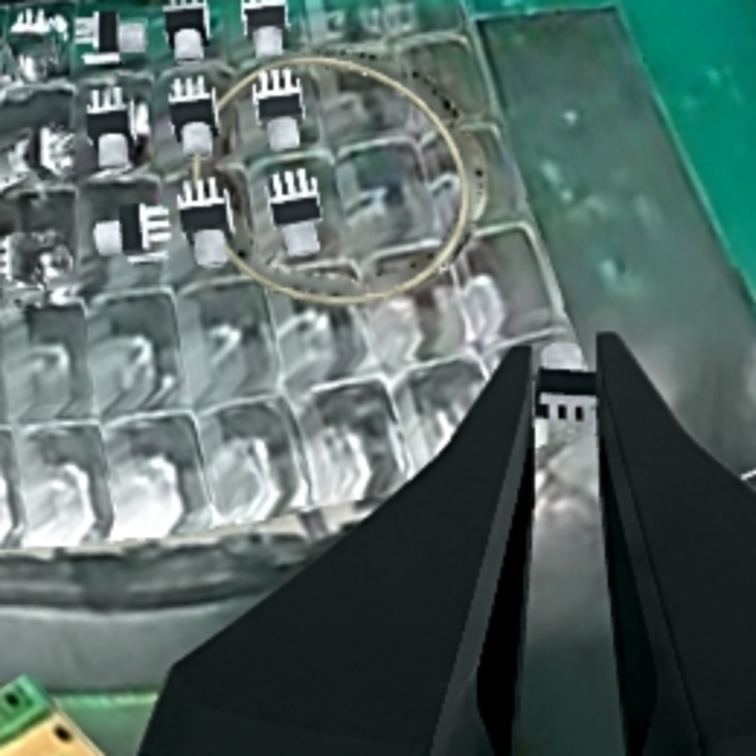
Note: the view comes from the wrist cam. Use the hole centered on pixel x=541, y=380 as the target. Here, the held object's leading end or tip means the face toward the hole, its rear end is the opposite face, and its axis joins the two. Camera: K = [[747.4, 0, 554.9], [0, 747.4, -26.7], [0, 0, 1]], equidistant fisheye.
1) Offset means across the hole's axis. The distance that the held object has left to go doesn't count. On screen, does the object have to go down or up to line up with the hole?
Up

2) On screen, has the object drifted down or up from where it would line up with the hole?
Down

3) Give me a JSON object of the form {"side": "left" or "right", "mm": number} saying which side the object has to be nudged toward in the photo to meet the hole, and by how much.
{"side": "right", "mm": 4}

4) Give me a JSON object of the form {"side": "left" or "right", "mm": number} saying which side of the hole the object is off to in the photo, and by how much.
{"side": "left", "mm": 4}

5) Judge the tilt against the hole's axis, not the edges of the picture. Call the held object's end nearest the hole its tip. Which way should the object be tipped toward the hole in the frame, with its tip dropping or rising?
rising

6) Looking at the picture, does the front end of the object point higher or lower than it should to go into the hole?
lower

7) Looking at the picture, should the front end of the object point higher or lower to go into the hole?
higher
